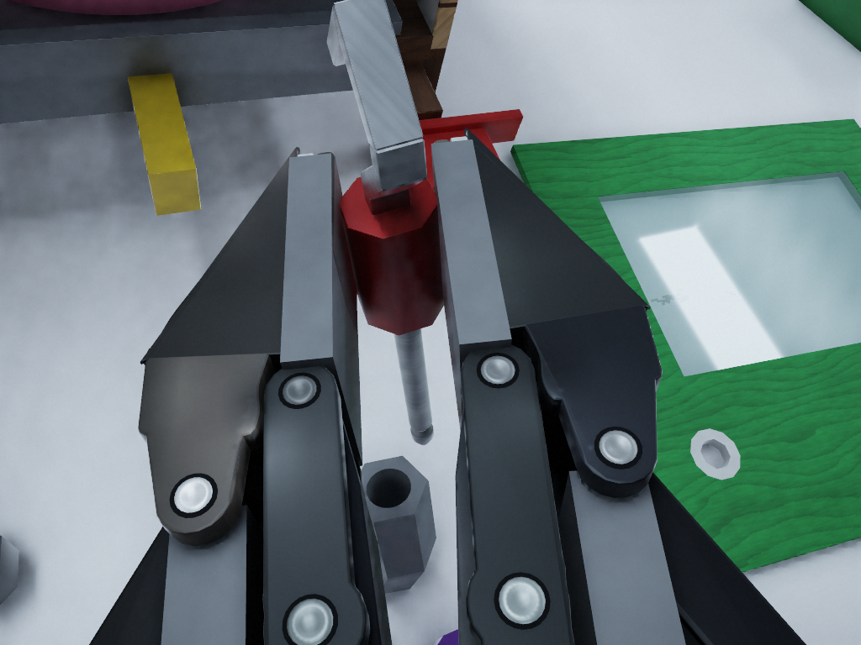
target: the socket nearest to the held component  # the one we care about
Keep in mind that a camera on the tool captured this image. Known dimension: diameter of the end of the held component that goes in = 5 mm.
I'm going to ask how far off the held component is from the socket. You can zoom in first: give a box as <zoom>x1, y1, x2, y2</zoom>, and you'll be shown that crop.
<zoom>320, 340, 510, 530</zoom>
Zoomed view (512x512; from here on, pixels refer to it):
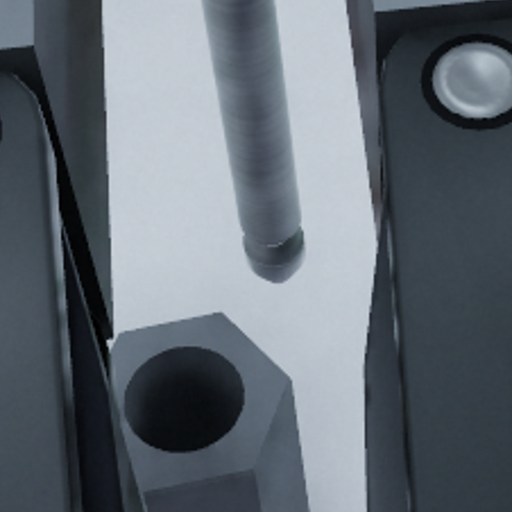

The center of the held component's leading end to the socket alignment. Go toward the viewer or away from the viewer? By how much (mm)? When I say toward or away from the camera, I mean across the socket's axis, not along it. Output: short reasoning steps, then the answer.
Leading end at (278, 273), socket at (184, 398)
Gap along the axis ≈ 11.0 mm
Pushed straight in, it lands at (288, 346)
Its miss has a component of 32.0 px away from the viewer
Scale that way ≈ 9.92 px/mm
Offset = 32.0 / 9.92 = 3.2 mm
Answer: Toward, 3.2 mm

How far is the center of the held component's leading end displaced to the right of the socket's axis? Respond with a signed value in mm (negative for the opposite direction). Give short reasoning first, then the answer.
Leading end at (278, 273), socket at (184, 398)
Gap along the axis ≈ 11.0 mm
Pushed straight in, it lands at (288, 346)
Its miss has a component of 111.7 px to the right
Scale that way ≈ 11.59 px/mm
Offset = 111.7 / 11.59 = 9.6 mm
Answer: 9.6

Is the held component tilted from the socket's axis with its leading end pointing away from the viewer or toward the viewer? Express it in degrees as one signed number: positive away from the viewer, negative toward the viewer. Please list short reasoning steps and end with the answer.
Leading end at (278, 273)
30 mm back along its center line: (248, 71)
If it were straight, that would be at (246, 32)
The difference has a component of 36.7 px toward the viewer
At about 10.4 px/mm, that's 36.7 / 10.4 = 3.5 mm
Its tail end leans asin(3.5 / 30) = 7° that way, so its leading end points away from the viewer
Answer: 7

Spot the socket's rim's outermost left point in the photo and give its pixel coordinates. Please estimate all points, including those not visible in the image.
(123, 409)

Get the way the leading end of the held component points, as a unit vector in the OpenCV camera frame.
[0.06, 0.61, 0.79]

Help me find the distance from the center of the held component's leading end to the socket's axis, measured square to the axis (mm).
10.2 mm
